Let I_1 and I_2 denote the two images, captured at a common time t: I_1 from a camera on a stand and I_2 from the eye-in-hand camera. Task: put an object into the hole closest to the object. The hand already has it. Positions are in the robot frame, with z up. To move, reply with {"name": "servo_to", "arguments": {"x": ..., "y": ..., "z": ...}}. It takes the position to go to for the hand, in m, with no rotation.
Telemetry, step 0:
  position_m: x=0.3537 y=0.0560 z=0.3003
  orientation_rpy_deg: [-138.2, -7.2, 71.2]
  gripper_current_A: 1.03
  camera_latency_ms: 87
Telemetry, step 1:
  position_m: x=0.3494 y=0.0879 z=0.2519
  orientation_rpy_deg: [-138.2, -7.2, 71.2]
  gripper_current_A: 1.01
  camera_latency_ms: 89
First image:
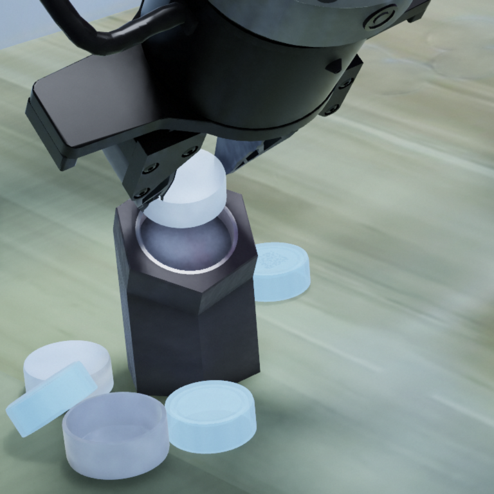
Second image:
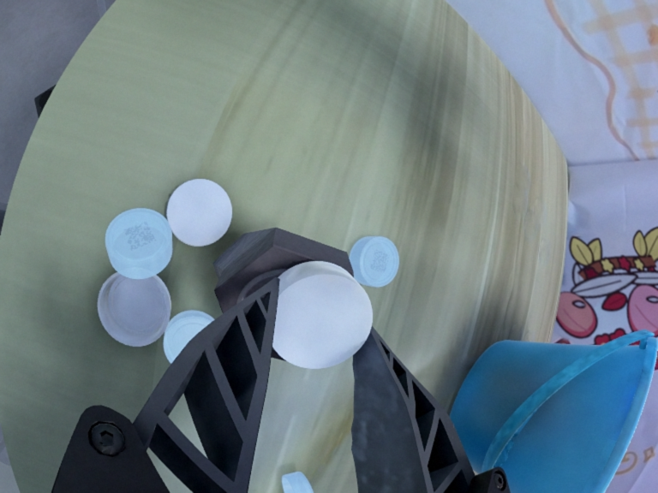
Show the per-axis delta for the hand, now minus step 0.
x=-0.0043 y=0.0319 z=-0.0484
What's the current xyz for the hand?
x=0.3494 y=0.0879 z=0.2519
